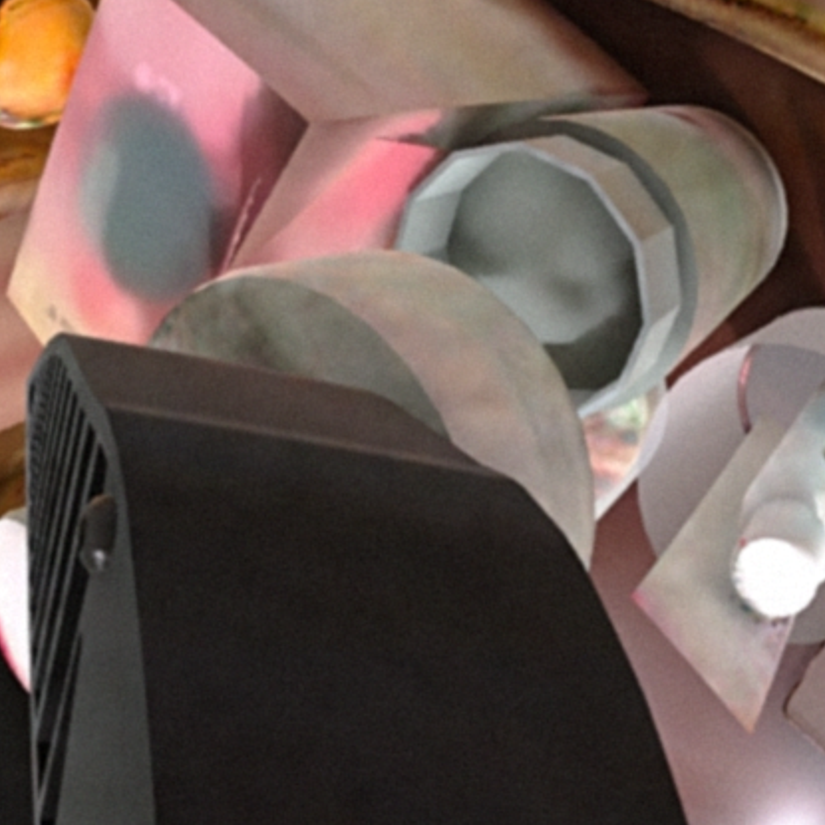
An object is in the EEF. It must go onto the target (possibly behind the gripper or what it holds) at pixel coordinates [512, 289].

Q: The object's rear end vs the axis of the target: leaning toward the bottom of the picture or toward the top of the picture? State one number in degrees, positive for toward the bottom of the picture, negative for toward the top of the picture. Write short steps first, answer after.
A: Leading end at [388, 482]
50 mm back along its center line: [73, 602]
If it were straight, that would be at [101, 665]
The difference has a component of 68.9 px toward the top of the picture
At about 9.97 px/mm, that's 68.9 / 9.97 = 6.9 mm
Its rear end leans asin(6.9 / 50) = 8° that way, so its leading end points toward the bottom of the picture
Final answer: -8
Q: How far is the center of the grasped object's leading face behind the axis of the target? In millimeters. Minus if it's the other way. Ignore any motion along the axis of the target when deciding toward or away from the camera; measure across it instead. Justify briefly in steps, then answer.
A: Leading end at [388, 482], target at [512, 289]
Gap along the axis ≈ 60.6 mm
Pushed straight on, it lands at [566, 361]
Its miss has a component of 11.1 px toward the viewer
Scale that way ≈ 4.61 px/mm
Offset = 11.1 / 4.61 = 2.4 mm
Final answer: -2.4
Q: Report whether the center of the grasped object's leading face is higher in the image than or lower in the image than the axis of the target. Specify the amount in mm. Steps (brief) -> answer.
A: Leading end at [388, 482], target at [512, 289]
Gap along the axis ≈ 60.6 mm
Pushed straight on, it lands at [566, 361]
Its miss has a component of 88.9 px toward the bottom of the picture
Scale that way ≈ 5.48 px/mm
Offset = 88.9 / 5.48 = 16.2 mm
Final answer: 16.2 mm lower
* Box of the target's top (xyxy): [392, 143, 650, 428]
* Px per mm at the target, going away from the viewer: 4.6
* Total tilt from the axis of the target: 8°
